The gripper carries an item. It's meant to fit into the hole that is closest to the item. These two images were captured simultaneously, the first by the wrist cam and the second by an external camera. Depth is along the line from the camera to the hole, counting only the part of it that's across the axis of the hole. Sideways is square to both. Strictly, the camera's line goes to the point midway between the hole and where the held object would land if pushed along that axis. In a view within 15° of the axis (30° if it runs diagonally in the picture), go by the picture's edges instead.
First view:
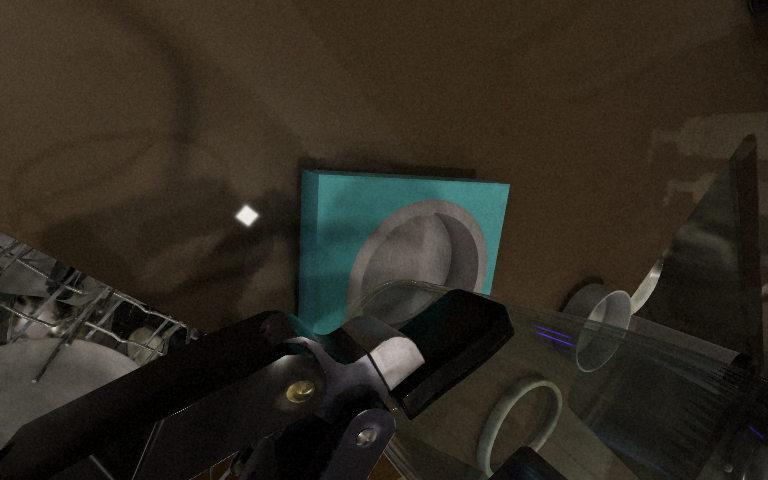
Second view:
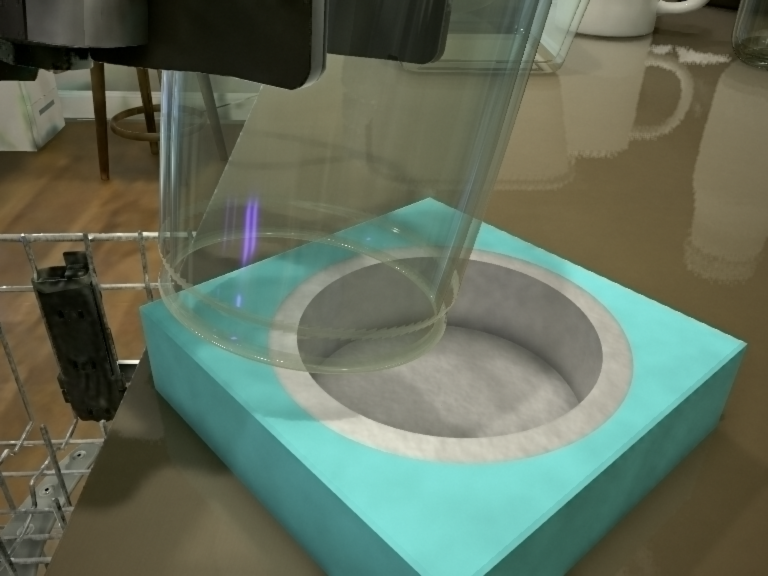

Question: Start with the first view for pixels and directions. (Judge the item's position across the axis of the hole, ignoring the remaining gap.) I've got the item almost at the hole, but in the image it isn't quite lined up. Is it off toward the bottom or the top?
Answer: bottom
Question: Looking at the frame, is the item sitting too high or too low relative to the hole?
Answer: Too low
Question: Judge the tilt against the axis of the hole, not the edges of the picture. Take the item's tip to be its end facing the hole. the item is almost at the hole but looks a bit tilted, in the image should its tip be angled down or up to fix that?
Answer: its tip should be angled up.
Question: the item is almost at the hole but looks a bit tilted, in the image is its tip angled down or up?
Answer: its tip is angled down.
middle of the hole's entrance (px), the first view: [424, 282]
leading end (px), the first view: [395, 346]
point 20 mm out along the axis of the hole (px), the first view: [450, 298]
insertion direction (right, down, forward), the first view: [-0.47, -0.26, 0.85]
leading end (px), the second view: [306, 294]
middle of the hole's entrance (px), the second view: [448, 330]
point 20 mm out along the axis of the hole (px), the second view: [454, 257]
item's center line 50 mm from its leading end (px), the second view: [346, 70]
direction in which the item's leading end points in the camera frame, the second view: [-0.20, 0.88, 0.44]
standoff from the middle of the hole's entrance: 11 mm
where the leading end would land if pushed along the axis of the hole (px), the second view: [308, 332]
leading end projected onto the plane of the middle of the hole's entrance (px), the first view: [384, 334]
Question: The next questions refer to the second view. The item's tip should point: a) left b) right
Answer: b
